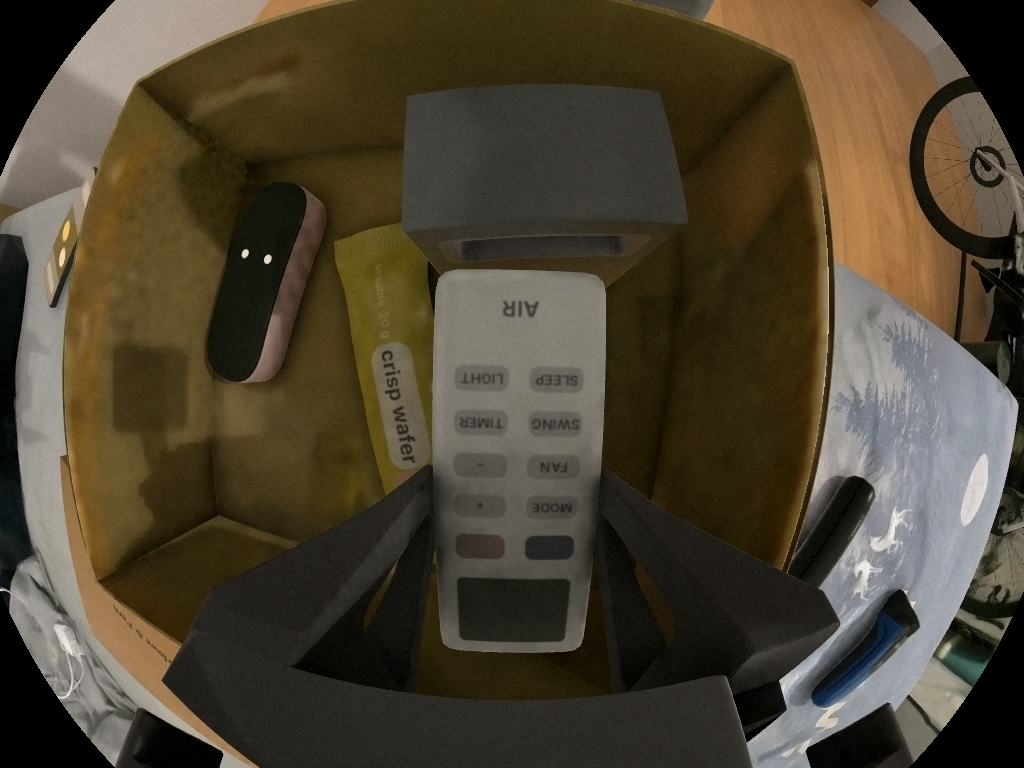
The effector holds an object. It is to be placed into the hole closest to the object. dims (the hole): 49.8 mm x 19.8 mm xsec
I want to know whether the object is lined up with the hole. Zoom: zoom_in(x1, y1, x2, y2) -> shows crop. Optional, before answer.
zoom_in(270, 130, 820, 680)
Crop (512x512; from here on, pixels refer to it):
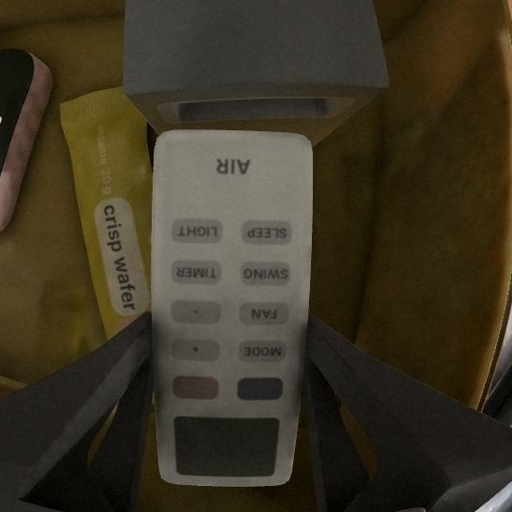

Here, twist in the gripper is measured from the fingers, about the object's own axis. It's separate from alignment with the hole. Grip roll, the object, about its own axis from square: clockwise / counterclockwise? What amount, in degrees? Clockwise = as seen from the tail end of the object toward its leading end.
counterclockwise, 1°

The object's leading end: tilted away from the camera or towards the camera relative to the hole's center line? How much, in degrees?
away, 1°

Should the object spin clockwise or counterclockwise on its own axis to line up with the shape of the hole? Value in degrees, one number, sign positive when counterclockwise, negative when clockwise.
0

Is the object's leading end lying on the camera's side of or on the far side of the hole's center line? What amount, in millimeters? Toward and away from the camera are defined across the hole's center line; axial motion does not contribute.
far side, 1.2 mm

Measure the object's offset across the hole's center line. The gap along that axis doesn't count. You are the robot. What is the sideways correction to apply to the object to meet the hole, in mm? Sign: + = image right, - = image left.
+7.3 mm

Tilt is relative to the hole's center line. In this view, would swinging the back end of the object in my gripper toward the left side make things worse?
Yes

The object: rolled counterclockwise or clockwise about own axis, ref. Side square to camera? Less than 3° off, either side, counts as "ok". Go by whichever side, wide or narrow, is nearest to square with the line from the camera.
ok

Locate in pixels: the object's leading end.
(233, 134)

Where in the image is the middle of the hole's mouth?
(255, 109)

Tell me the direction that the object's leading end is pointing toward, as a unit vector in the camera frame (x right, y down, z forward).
[0.02, -1.00, -0.04]

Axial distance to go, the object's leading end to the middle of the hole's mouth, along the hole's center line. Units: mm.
7.6 mm

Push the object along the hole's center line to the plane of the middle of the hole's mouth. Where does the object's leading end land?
(232, 111)

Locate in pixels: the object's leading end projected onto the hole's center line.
(257, 132)

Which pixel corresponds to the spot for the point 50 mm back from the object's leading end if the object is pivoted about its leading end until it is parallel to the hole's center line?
(242, 295)

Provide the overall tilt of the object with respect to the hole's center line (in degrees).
5°
